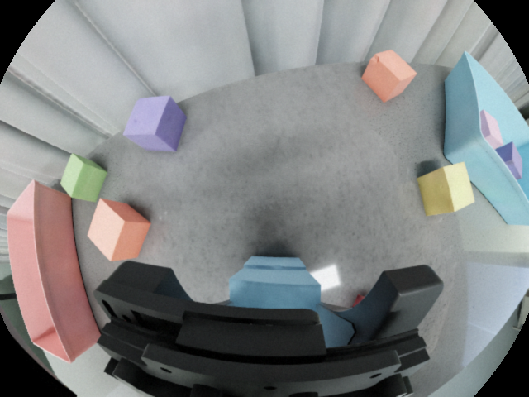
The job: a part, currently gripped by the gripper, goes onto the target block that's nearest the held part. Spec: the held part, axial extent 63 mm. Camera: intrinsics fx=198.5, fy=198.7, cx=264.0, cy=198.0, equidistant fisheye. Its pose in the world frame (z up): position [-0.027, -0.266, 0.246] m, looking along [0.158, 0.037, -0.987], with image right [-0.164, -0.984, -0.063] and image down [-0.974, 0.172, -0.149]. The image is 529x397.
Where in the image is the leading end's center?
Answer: (273, 299)
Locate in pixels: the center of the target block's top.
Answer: (273, 297)
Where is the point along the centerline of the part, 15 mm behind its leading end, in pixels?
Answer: (273, 303)
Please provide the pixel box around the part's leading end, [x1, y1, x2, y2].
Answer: [241, 268, 307, 326]
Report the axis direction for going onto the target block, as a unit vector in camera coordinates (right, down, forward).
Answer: [0.06, 0.15, 0.99]
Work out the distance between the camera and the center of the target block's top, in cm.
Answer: 19.8 cm
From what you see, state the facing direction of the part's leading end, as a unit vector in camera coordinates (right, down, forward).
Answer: [0.06, 0.22, 0.97]
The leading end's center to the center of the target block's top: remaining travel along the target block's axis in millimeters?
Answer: Unclear at this size: about 0 to 18 mm. A closer look would settle it.
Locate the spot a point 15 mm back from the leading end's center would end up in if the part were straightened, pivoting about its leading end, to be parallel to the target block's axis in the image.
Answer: (273, 305)
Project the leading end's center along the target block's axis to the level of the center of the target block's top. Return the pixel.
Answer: (273, 298)
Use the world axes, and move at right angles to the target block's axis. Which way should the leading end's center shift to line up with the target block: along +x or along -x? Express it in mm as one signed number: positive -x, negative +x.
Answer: -1
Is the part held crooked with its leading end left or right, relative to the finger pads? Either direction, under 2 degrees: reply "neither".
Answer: neither
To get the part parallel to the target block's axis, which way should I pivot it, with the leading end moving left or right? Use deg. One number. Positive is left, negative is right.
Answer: 0
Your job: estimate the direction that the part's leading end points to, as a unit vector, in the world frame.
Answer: [-0.07, 0.02, -1.00]
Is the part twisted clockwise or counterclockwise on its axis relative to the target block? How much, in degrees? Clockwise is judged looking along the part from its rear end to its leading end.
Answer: 0 degrees
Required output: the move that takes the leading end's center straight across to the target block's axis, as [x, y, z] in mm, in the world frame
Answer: [0.9, -0.1, 0.0]
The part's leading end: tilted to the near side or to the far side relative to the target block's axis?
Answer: Far side
